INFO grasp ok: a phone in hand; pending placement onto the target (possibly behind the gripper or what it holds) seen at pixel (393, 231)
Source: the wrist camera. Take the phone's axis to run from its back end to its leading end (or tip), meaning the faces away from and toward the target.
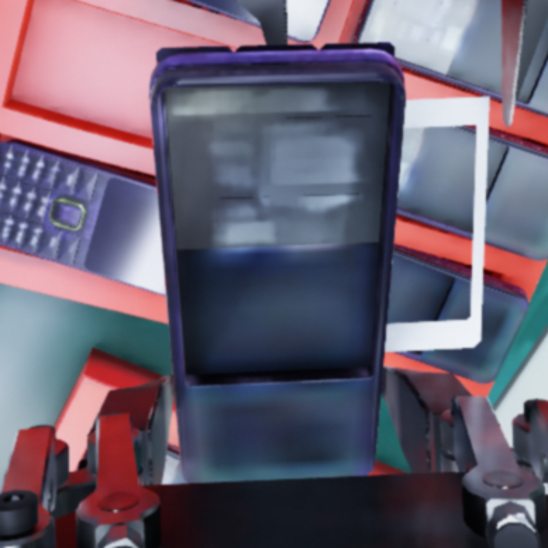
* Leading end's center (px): (276, 277)
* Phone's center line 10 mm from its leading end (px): (278, 305)
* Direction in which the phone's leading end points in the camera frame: [-0.06, -0.48, 0.87]
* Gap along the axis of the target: 16 mm
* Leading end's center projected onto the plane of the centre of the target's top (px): (274, 249)
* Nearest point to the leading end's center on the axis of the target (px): (404, 257)
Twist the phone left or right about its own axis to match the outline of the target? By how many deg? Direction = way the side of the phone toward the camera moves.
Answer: Left, 1°
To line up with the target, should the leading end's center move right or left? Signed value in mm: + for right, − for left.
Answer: 32
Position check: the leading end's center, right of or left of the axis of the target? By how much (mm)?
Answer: Left, 32 mm
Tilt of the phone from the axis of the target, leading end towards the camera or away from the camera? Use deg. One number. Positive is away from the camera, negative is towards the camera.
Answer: -13
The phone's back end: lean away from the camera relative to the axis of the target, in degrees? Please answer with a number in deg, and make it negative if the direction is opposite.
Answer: 13
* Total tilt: 13°
